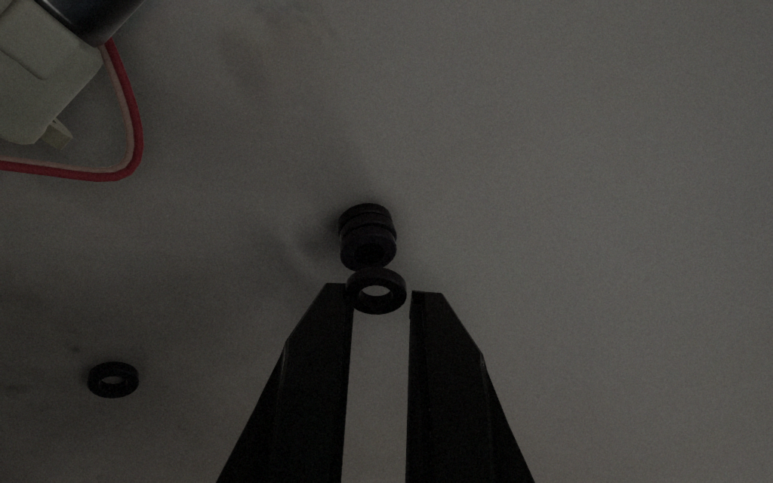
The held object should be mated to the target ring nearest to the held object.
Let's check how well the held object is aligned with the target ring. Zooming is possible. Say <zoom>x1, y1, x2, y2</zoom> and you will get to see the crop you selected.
<zoom>280, 150, 460, 330</zoom>
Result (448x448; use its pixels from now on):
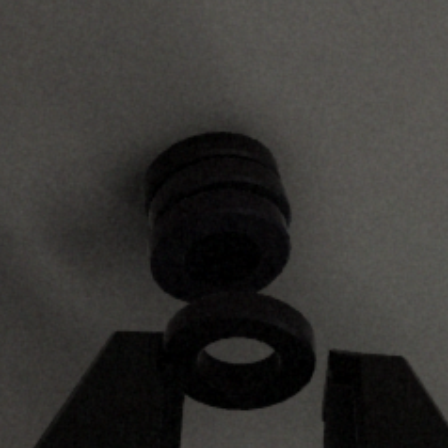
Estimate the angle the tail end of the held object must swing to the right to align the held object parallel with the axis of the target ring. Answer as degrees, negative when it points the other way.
11
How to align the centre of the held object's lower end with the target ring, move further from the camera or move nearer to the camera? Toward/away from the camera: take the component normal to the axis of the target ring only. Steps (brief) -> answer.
Leading end at [239, 338], target ring at [221, 259]
Gap along the axis ≈ 9.6 mm
Pushed straight on, it lands at [214, 227]
Its miss has a component of 33.6 px nearer to the camera
Scale that way ≈ 10.19 px/mm
Offset = 33.6 / 10.19 = 3.3 mm
Answer: further
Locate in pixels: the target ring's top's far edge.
[232, 305]
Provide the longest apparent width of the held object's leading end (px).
152 px
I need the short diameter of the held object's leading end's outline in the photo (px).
97 px
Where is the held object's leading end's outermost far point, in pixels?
[250, 385]
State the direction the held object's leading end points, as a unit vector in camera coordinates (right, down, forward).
[0.01, -0.74, 0.68]
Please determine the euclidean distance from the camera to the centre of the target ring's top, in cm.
14.6 cm
